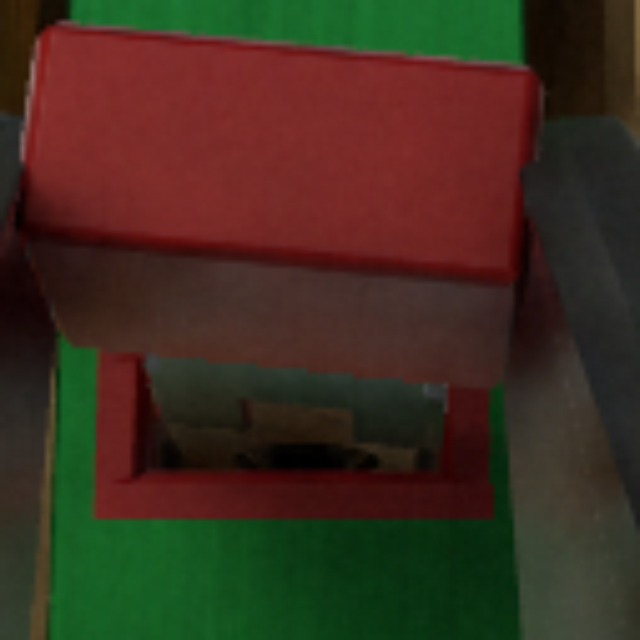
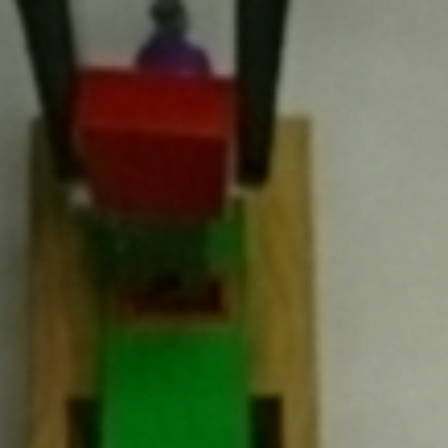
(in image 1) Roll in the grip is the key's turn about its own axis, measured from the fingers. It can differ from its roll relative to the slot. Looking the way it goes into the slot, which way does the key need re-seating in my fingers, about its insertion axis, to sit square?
Counterclockwise
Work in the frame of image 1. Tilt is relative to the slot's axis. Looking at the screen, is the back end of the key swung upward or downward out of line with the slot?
downward
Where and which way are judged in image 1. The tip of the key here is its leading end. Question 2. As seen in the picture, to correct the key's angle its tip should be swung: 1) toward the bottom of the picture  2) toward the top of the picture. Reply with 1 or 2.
1
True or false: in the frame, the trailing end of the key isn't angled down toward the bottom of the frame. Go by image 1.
False
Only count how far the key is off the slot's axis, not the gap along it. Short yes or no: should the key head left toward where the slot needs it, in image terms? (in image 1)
Yes
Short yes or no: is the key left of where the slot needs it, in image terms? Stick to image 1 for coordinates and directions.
No
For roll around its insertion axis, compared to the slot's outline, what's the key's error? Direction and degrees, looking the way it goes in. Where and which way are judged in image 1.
Clockwise 6°
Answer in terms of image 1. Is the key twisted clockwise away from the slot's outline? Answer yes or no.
Yes
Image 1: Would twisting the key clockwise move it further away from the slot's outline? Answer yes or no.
Yes
